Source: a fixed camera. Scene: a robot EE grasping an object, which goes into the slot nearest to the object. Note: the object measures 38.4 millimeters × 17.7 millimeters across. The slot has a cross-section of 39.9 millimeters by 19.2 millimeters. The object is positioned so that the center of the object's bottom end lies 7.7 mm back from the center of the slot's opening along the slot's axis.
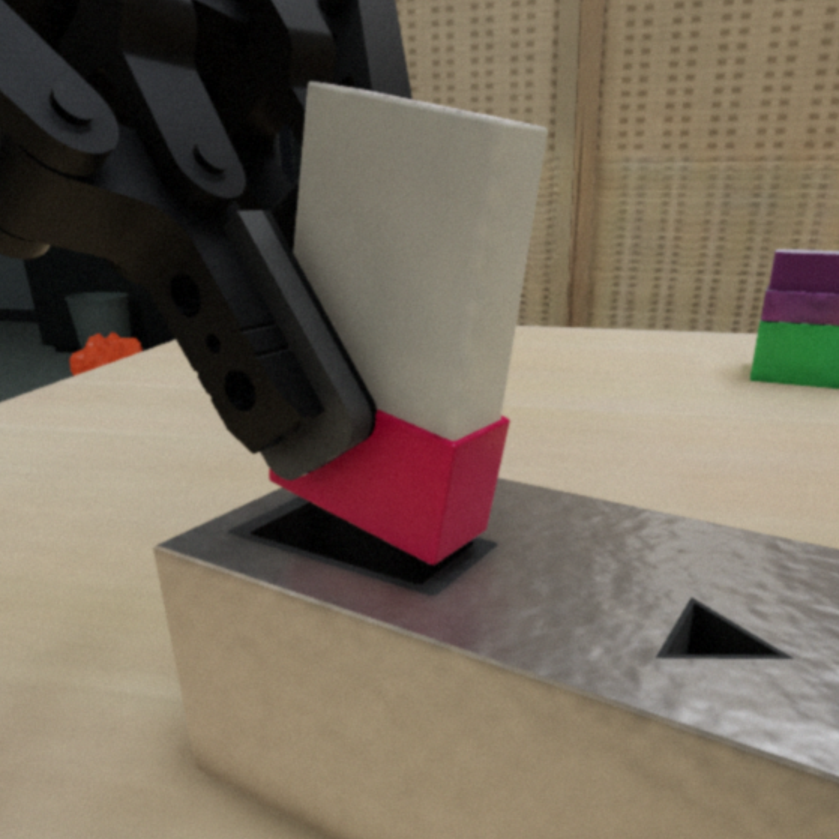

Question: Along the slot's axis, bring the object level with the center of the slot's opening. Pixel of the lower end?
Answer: (378, 542)
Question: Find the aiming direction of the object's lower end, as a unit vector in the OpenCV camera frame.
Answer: [-0.16, 0.85, 0.51]
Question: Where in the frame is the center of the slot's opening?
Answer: (360, 537)
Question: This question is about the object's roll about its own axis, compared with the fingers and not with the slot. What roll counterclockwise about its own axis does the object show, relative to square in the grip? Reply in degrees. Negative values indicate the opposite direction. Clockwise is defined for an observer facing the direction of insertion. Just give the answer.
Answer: -2
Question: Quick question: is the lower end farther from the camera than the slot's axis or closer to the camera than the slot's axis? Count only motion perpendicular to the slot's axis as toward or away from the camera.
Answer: Closer
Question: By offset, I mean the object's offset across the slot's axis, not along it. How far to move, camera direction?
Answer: 2.4 mm away from the camera.
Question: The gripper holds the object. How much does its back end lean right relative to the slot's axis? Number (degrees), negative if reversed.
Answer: 8
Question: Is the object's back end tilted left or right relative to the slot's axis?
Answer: Right
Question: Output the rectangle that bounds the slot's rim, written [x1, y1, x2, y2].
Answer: [247, 500, 475, 585]
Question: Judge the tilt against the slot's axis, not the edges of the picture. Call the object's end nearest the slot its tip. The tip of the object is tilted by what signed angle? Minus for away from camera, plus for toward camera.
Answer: -7°
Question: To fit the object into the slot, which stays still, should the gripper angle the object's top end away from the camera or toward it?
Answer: Angle the top end 7 degrees away from the camera.
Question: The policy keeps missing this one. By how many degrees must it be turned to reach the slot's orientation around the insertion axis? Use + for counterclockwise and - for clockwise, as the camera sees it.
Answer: 3°
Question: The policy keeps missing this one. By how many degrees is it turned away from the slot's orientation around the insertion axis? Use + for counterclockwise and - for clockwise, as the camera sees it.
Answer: -3°
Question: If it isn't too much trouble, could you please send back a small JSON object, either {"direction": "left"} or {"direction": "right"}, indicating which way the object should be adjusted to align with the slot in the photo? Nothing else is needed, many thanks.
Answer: {"direction": "left"}
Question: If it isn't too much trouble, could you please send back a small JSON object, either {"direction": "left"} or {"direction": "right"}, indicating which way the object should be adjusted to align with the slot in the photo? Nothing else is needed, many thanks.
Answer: {"direction": "left"}
